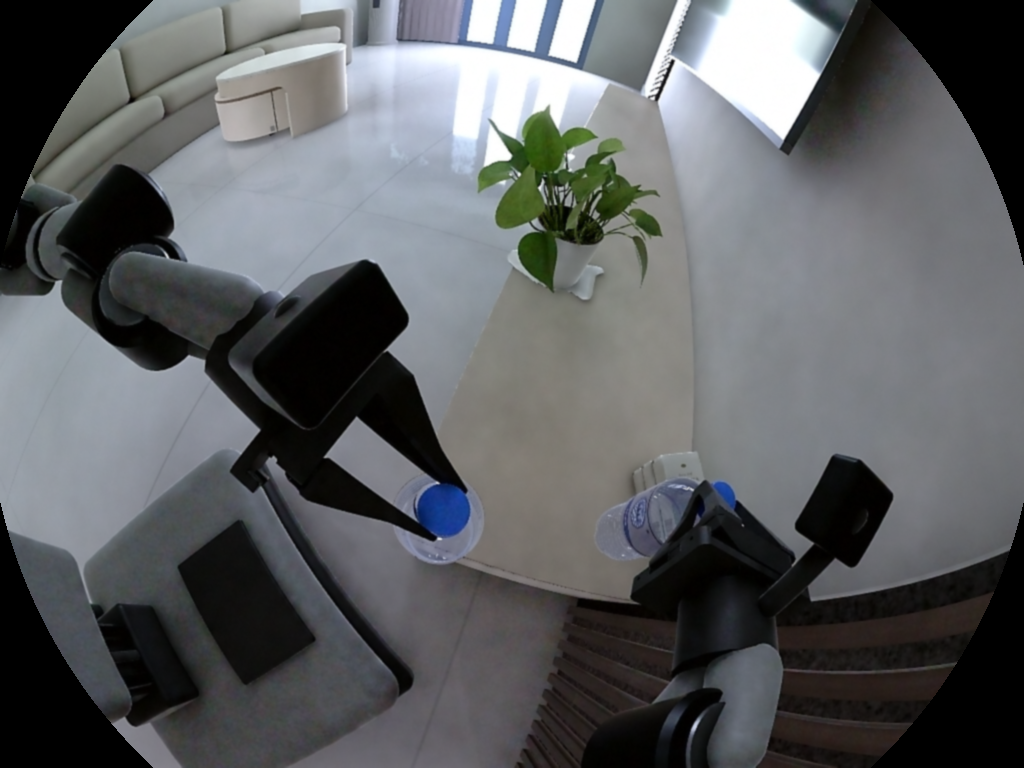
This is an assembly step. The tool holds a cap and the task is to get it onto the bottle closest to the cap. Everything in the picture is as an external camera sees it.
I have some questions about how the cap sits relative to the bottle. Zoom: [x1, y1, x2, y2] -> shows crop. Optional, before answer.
[380, 440, 490, 550]
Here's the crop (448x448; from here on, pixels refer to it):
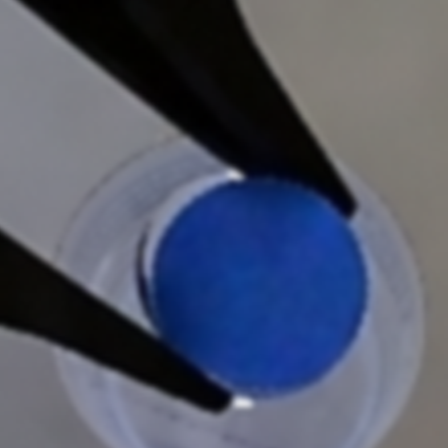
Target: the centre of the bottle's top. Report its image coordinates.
[232, 259]
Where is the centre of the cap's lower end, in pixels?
[255, 293]
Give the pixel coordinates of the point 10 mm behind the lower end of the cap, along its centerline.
[260, 283]
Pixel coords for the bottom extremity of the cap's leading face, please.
[250, 398]
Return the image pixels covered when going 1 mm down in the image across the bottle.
6.8
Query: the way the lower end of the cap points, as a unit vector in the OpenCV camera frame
[-0.24, 0.46, 0.86]
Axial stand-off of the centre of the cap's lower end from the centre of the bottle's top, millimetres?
Can't tell exactly from nearly end-on: probably 2 to 24 mm. A side view would help.
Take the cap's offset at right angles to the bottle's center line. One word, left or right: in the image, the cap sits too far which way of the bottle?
right
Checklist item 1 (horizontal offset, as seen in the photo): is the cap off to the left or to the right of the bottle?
Right
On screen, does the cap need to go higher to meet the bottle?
Yes
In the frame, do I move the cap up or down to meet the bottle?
up
